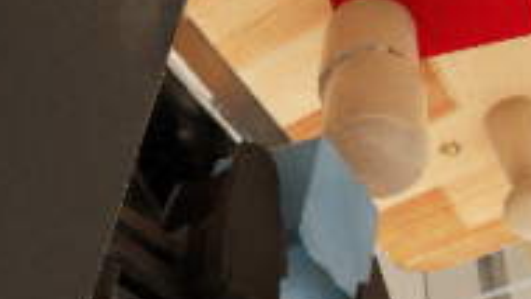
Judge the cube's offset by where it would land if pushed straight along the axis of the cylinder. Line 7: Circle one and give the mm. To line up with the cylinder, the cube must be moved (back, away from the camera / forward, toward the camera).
Back, away from the camera, 4 mm
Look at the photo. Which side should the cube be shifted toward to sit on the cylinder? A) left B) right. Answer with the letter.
B
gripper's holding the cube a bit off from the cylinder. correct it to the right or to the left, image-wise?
to the right
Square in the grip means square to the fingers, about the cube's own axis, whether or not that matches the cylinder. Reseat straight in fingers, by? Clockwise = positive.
-10°
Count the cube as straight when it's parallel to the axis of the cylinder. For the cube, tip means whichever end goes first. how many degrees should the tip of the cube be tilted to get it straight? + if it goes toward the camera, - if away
-11°
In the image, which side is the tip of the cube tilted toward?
Right
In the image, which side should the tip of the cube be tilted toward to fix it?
Left
